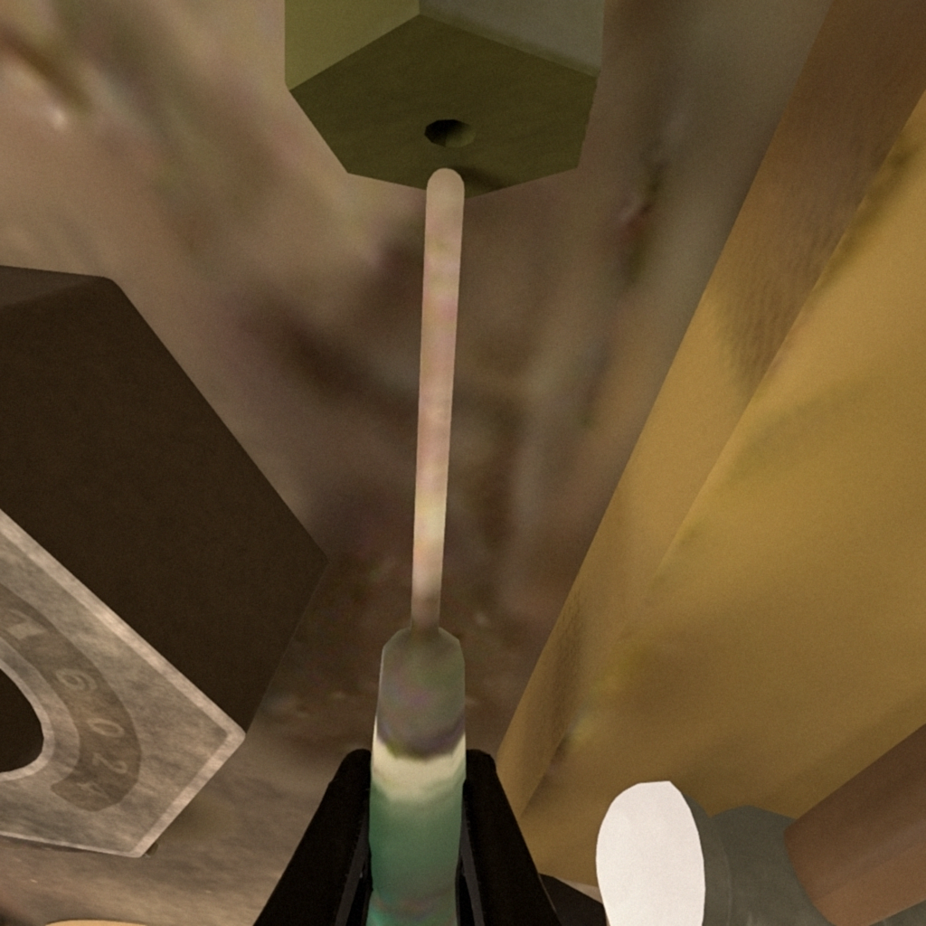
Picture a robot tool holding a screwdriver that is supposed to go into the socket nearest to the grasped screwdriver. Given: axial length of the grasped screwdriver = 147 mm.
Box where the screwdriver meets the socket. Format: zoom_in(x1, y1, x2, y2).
zoom_in(200, 0, 650, 450)
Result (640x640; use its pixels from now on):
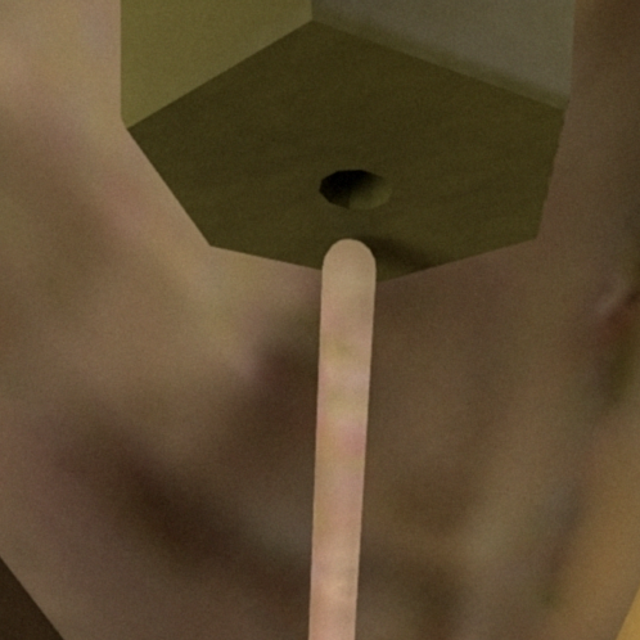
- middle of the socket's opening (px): [355, 190]
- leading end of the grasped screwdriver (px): [350, 239]
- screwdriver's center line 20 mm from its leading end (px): [337, 514]
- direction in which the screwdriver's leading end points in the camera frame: [0.07, -0.94, -0.33]
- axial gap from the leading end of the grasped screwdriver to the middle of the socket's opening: 0.5 mm
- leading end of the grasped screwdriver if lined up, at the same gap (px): [355, 199]
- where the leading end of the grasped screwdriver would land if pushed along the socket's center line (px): [350, 232]

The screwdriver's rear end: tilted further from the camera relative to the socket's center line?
yes

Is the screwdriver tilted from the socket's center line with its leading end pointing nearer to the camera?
yes

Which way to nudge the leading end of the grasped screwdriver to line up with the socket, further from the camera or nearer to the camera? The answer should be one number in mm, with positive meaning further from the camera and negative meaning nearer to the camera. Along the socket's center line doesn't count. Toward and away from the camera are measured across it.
-5.6

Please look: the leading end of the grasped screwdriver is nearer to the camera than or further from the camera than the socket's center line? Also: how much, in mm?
5.6 mm further

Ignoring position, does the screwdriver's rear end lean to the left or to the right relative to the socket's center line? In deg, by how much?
1 degree left

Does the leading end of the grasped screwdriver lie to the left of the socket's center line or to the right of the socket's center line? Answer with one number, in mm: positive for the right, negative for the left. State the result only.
-0.2
